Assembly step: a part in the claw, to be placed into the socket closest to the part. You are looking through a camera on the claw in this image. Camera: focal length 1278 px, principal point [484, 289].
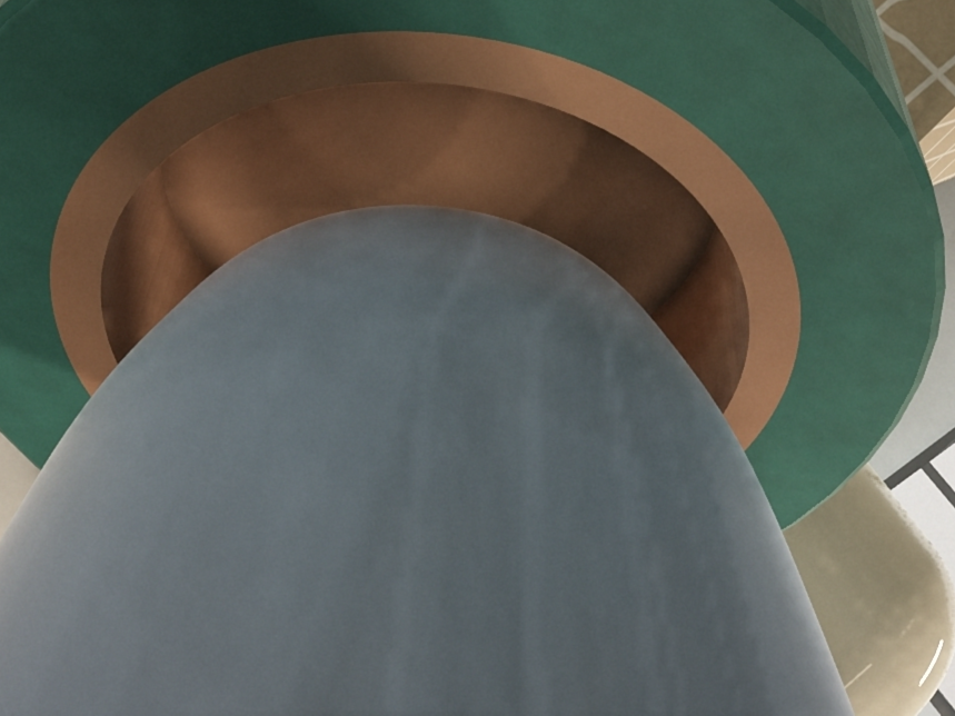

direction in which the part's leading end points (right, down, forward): [0.01, -0.65, 0.76]
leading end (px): [419, 395]

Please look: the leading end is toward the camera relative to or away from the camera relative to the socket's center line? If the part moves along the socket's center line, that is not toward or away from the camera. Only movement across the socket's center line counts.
away
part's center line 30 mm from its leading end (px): [400, 666]
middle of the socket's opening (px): [424, 347]

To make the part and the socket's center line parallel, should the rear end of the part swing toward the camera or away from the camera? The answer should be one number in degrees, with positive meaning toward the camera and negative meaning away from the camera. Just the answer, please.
-4

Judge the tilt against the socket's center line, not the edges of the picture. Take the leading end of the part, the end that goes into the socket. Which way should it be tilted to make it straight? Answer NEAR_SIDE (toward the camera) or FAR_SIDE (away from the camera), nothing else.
NEAR_SIDE
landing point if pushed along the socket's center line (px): [423, 354]

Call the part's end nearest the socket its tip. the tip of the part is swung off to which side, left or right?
left

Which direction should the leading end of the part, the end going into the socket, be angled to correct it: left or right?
right
